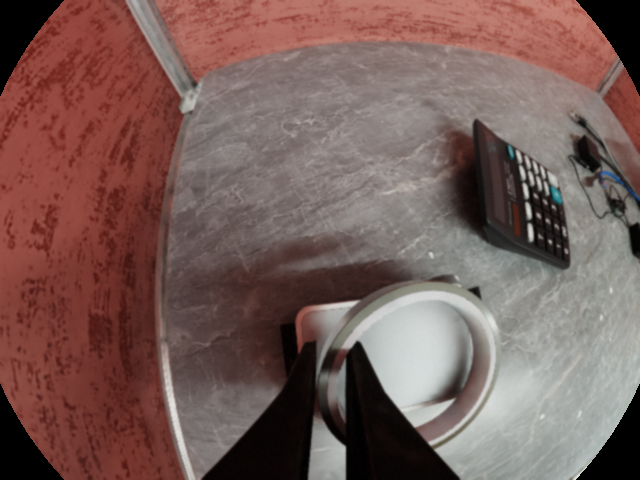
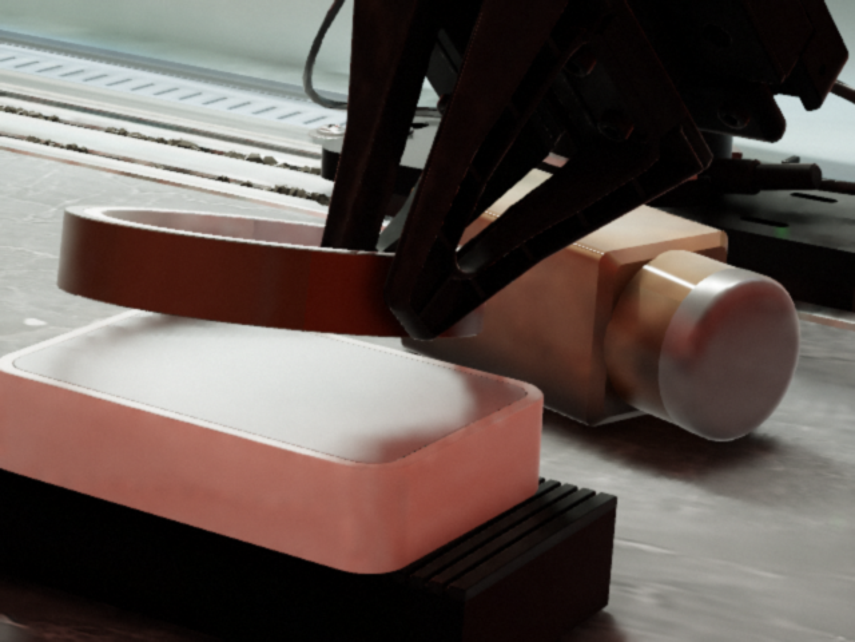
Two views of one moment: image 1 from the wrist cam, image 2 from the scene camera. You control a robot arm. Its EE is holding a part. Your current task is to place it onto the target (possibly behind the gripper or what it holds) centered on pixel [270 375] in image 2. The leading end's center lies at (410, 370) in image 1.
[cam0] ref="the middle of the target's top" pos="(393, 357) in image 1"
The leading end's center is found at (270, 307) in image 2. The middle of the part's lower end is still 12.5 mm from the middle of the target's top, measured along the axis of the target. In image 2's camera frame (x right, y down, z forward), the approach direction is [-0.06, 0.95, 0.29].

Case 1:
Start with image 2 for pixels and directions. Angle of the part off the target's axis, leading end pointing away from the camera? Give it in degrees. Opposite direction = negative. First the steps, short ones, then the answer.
Leading end at (270, 307)
10 mm back along its center line: (275, 260)
If it were straight, that would be at (272, 262)
The difference has a component of 2.7 px away from the camera
At about 1.3 px/mm, that's 2.7 / 1.3 = 2.1 mm
Its back end leans asin(2.1 / 10) = 12° that way, so its leading end points toward the camera
=> -12
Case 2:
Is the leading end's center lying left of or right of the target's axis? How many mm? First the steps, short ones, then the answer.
Leading end at (270, 307), target at (270, 375)
Gap along the axis ≈ 12.5 mm
Pushed straight on, it lands at (267, 363)
Its miss has a component of 2.9 px left
Scale that way ≈ 4.72 px/mm
Offset = 2.9 / 4.72 = 0.6 mm
=> left, 0.6 mm
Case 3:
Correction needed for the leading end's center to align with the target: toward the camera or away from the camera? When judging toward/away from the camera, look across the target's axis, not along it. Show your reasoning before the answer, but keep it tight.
Image 2: leading end at (270, 307), target at (270, 375)
Image 1: leading end at (410, 370), target at (393, 357)
Let g be the gap along the axis, d the offset away from image 2's camera, and s the offset to the right in image 2
s ≈ -0.6 mm
In image 2 it looks 14.5 mm out along the axis: 0.95 g + 0.31 d = 14.5
In image 1 it looks 11.2 mm out along the axis: 0.26 g + 0.94 d - 0.24 s = 11.2
Solving: g = 12.6 mm, d = 8.3 mm
=> toward
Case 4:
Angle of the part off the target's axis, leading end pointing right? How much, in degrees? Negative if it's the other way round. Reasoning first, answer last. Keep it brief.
Leading end at (270, 307)
10 mm back along its center line: (275, 260)
If it were straight, that would be at (272, 262)
The difference has a component of 2.8 px right
At about 4.73 px/mm, that's 2.8 / 4.73 = 0.6 mm
Its back end leans asin(0.6 / 10) = 3° that way, so its leading end points left
=> -3
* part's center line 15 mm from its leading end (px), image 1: (421, 382)
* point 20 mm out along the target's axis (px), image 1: (402, 362)
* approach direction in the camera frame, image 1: [0.08, 0.33, 0.94]
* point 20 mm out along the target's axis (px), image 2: (274, 284)
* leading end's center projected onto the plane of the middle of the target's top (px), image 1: (403, 366)
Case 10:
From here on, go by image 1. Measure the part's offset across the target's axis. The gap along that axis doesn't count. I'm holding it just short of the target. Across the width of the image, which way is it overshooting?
To the right.
